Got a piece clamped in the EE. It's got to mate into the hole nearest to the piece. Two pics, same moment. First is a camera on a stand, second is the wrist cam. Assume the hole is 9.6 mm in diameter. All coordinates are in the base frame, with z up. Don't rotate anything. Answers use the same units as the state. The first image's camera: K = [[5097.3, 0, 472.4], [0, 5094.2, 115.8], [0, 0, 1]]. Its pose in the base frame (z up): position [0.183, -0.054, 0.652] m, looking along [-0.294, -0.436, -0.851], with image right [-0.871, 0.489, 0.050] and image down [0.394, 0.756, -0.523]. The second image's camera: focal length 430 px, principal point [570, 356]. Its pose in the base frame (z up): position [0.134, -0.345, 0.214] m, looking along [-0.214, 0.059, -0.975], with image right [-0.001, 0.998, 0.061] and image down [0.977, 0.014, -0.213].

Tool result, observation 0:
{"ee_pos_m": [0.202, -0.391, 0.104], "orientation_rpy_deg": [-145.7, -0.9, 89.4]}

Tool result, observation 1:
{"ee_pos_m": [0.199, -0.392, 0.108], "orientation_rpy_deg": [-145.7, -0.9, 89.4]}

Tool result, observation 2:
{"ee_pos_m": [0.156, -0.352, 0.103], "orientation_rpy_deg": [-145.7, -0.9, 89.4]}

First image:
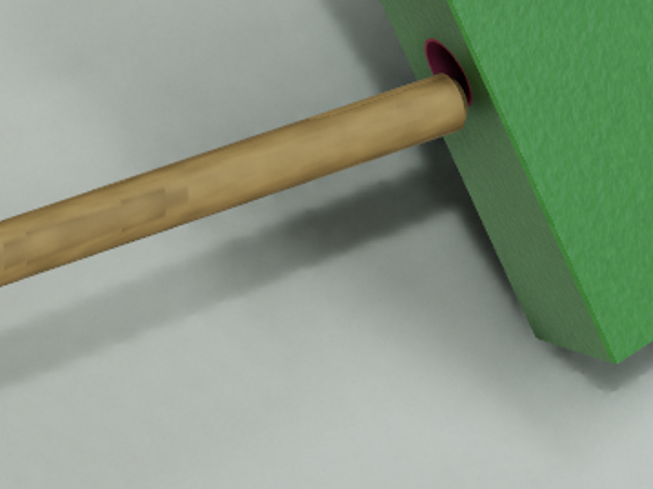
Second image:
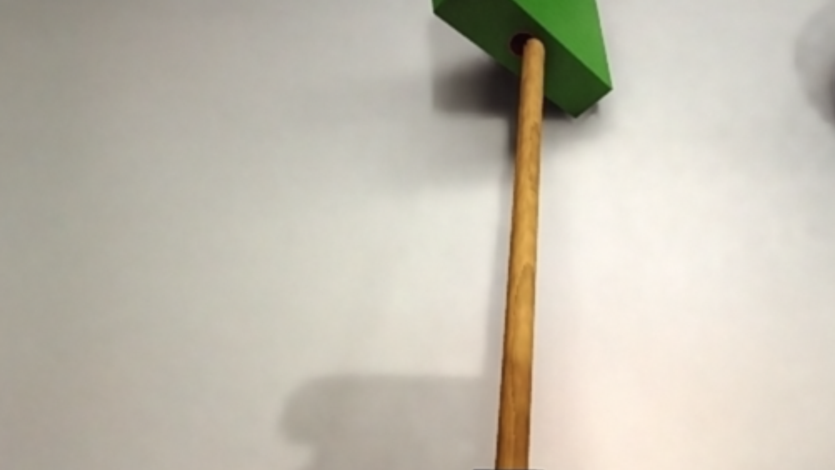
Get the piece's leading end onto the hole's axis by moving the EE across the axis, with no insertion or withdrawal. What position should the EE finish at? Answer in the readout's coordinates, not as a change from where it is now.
[0.157, -0.356, 0.103]
